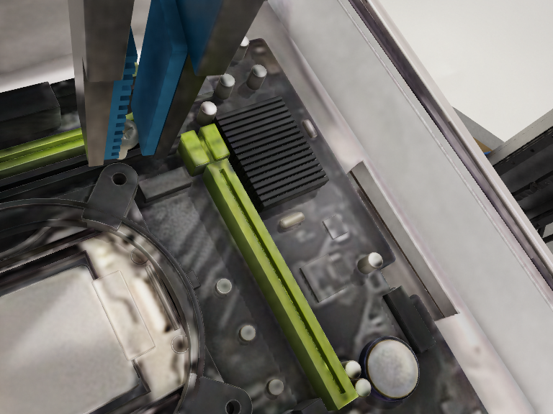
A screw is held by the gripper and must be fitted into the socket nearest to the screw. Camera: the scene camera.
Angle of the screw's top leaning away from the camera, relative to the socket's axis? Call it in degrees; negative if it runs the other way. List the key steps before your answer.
If it were straight, the screw would be seen about 28° from end-on
It's seen about 24° from end-on
Its top leans 28 - 24 = 4° closer to the camera, so its lower end points farther from the camera
Answer: -4
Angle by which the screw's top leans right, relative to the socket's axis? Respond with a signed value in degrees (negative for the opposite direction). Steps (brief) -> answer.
Lower end at [119, 153]
10 mm back along its center line: [122, 139]
If it were straight, that would be at [121, 136]
The difference has a component of 1.3 px right
At about 3.86 px/mm, that's 1.3 / 3.86 = 0.3 mm
Its top leans asin(0.3 / 10) = 2° that way, so its lower end points left
Answer: 2
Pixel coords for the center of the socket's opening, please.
[119, 179]
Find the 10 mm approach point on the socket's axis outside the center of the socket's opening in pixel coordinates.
[121, 165]
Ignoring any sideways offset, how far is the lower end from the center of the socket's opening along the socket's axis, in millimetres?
18.8 mm
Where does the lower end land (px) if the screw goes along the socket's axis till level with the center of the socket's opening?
[116, 180]
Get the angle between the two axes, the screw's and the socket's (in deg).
4
